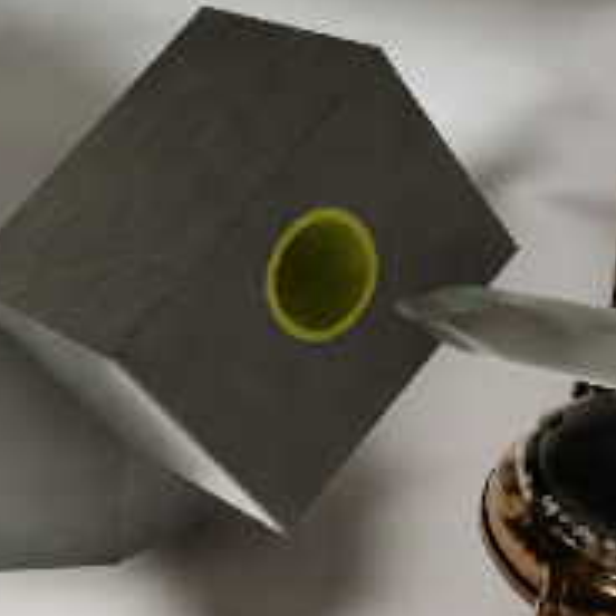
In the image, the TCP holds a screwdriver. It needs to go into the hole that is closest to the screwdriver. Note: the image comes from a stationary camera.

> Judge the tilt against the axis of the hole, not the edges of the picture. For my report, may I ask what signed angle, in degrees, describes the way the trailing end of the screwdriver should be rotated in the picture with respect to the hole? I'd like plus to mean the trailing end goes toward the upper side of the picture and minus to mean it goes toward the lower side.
-6°

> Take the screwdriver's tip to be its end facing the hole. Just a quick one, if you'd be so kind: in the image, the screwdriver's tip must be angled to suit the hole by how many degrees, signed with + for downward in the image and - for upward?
-6°

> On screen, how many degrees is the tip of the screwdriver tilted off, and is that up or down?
6°, down
